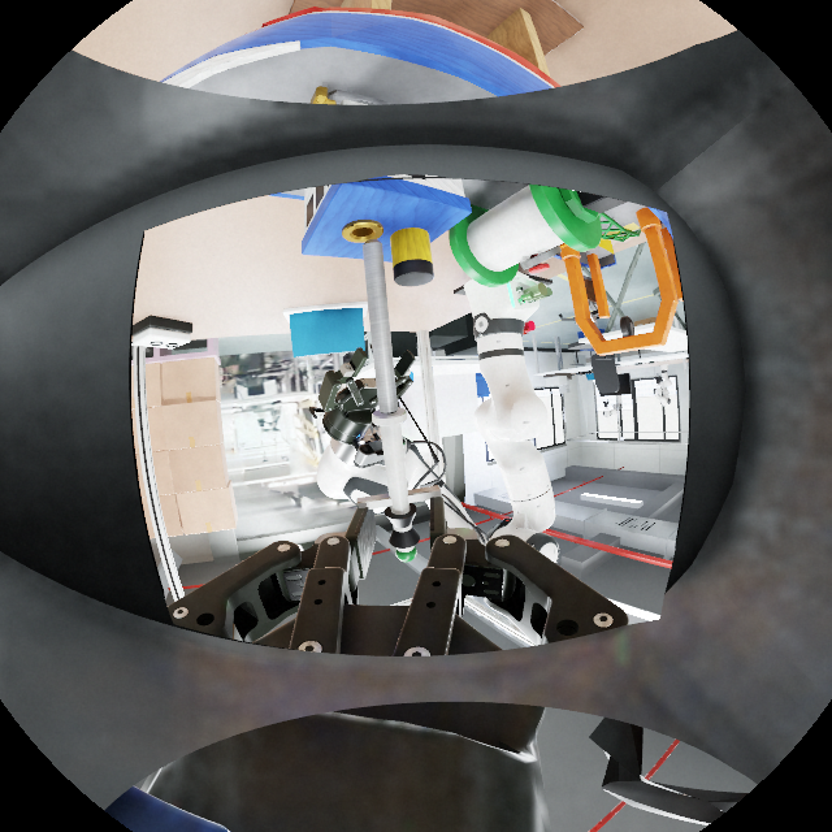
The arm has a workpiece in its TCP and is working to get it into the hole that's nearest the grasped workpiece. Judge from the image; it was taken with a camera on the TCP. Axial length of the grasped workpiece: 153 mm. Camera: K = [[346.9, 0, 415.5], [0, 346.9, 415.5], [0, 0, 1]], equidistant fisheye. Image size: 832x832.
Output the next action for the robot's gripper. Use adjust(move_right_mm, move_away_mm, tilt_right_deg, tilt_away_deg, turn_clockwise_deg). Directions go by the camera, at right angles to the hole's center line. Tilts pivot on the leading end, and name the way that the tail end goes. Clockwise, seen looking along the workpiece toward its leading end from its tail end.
adjust(-3.5, 0.0, -1, -16, 0)
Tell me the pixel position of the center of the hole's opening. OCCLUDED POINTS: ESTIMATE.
[362, 233]
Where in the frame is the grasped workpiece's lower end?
[372, 240]
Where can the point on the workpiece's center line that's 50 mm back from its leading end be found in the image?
[383, 360]
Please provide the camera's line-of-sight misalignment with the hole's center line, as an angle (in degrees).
60.7°
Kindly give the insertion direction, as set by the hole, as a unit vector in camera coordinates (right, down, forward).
[-0.10, -0.99, -0.03]
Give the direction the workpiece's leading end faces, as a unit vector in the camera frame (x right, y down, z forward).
[-0.08, -0.95, -0.30]
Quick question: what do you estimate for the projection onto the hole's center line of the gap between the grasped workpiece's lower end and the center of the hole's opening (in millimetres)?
3.4 mm
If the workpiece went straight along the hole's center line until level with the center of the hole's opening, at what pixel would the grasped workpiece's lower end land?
[371, 233]
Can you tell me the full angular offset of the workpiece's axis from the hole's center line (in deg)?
15.8°
